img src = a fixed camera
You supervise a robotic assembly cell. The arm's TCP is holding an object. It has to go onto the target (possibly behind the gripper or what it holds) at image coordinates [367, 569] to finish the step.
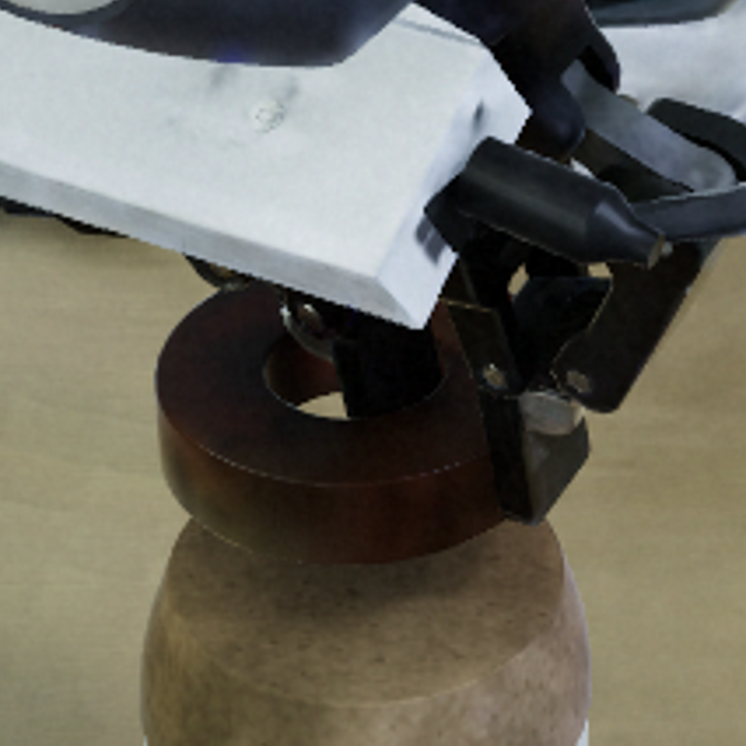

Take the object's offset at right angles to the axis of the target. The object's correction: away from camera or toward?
Toward the camera.

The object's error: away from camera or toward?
Away from the camera.

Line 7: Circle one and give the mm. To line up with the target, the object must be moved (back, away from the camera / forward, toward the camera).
Forward, toward the camera, 13.2 mm

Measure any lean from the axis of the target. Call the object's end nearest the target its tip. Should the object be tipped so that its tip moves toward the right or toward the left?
Its tip should move toward the left.

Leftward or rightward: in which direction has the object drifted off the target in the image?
Leftward

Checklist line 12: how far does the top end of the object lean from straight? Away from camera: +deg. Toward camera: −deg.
3.5°

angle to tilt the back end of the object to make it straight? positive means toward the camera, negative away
+3.5°
